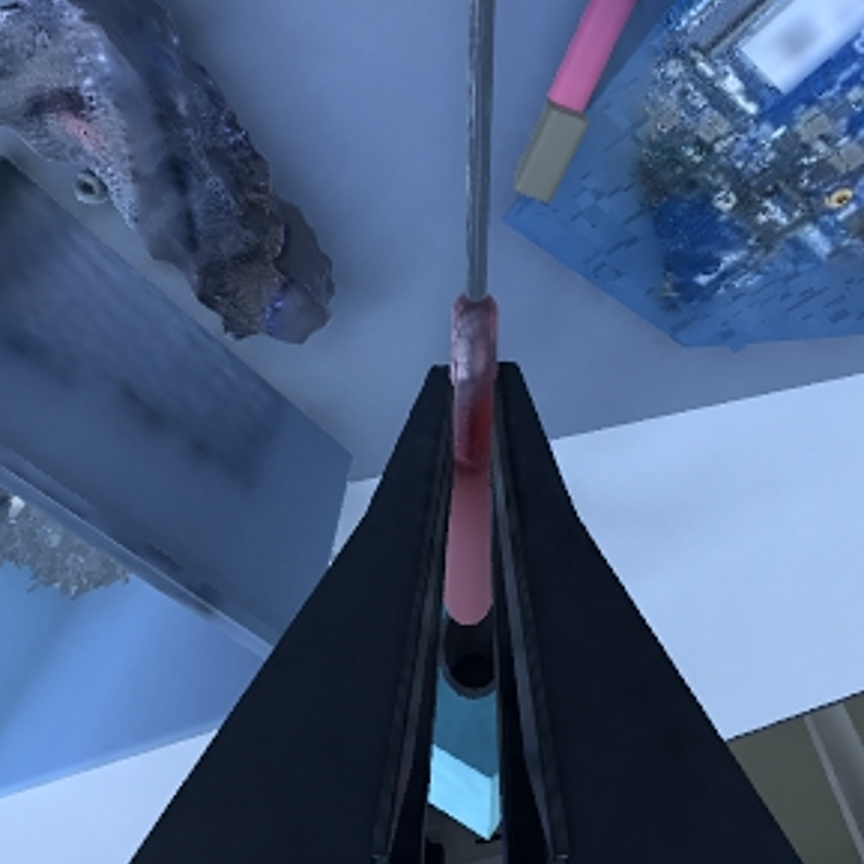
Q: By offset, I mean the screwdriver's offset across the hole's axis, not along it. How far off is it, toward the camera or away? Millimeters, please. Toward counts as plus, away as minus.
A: +2.0 mm
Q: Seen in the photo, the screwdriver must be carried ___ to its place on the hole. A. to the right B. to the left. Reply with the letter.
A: A
